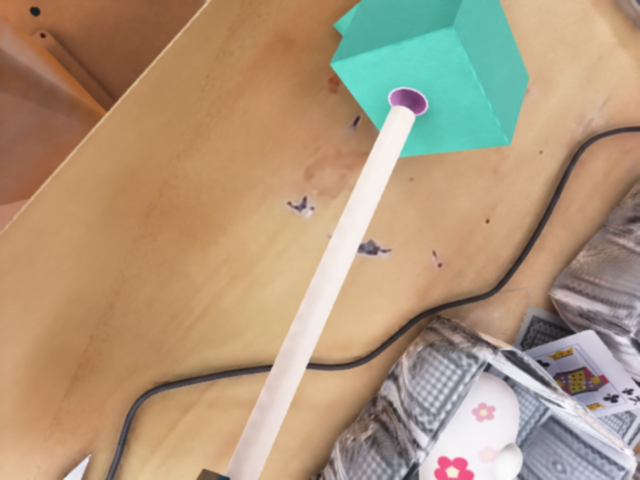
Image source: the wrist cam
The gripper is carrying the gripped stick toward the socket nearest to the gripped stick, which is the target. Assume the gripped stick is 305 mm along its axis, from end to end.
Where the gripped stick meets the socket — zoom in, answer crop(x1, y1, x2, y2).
crop(340, 60, 470, 190)
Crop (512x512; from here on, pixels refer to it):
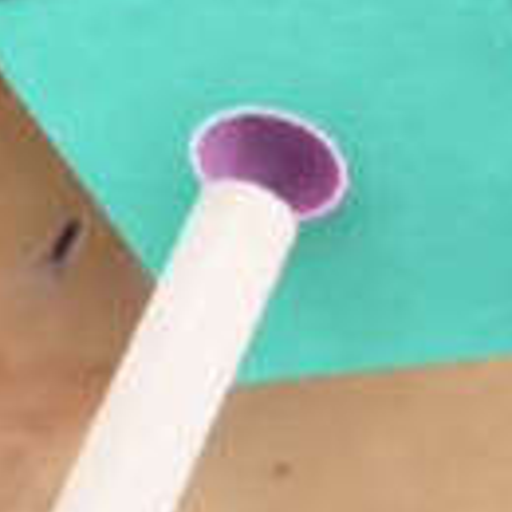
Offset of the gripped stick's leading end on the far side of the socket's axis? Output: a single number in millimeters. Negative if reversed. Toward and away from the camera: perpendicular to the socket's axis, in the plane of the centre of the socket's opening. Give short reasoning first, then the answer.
Leading end at (247, 212), socket at (267, 165)
Gap along the axis ≈ 6.9 mm
Pushed straight in, it lands at (268, 162)
Its miss has a component of 3.7 px closer to the camera
Scale that way ≈ 6.51 px/mm
Offset = 3.7 / 6.51 = 0.6 mm
Final answer: -0.6
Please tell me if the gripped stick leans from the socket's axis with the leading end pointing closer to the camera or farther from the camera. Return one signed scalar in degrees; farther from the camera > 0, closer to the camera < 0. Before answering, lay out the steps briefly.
If it were straight, the gripped stick would be seen about 51° from end-on
It's seen about 57° from end-on
Its rear end leans 57 - 51 = 6° farther from the camera, so its leading end points closer to the camera
Final answer: -6
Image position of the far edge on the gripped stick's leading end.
(237, 239)
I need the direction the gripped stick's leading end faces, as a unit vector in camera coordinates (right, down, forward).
[0.39, -0.88, 0.27]
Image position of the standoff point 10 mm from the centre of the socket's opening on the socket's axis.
(238, 238)
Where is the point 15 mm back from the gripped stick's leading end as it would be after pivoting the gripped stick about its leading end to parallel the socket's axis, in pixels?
(202, 325)
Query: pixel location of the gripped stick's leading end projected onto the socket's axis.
(247, 216)
